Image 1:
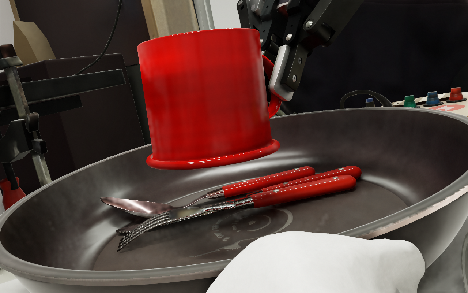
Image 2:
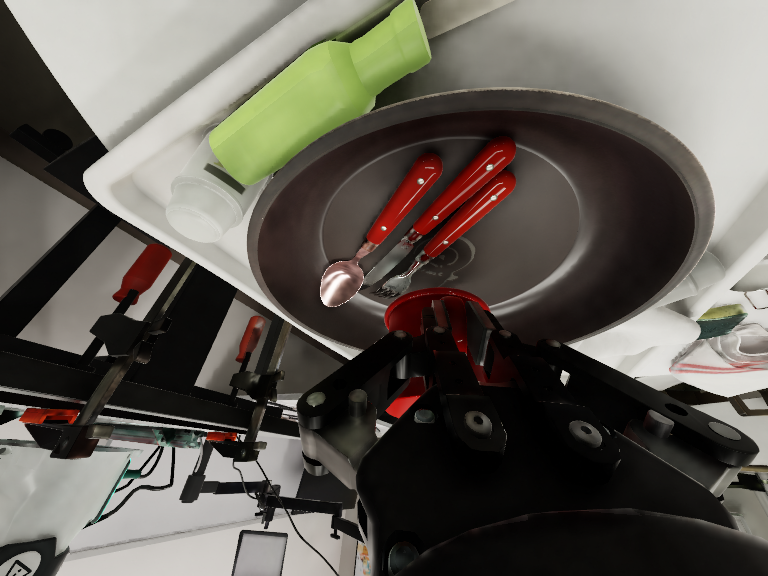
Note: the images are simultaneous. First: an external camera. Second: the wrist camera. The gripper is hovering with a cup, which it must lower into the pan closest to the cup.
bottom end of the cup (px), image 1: (214, 156)
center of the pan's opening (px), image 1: (233, 157)
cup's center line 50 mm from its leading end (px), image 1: (204, 83)
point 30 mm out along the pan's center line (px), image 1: (225, 116)
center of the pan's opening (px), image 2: (441, 304)
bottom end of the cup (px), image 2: (435, 317)
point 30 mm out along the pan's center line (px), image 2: (442, 337)
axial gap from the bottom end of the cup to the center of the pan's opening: 5.4 mm
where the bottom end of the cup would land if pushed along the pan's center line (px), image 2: (435, 312)
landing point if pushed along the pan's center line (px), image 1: (215, 163)

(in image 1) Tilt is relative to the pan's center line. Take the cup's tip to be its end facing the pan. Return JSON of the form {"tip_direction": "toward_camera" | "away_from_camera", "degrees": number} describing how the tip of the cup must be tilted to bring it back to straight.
{"tip_direction": "away_from_camera", "degrees": 3}

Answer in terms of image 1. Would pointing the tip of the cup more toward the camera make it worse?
Yes

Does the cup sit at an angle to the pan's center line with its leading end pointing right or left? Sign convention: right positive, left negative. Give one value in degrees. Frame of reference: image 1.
-4

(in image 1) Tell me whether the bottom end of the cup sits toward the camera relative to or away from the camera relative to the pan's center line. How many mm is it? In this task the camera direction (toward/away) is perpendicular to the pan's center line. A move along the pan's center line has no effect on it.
toward, 6.2 mm

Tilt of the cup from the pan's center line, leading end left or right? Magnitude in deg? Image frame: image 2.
left, 1 deg
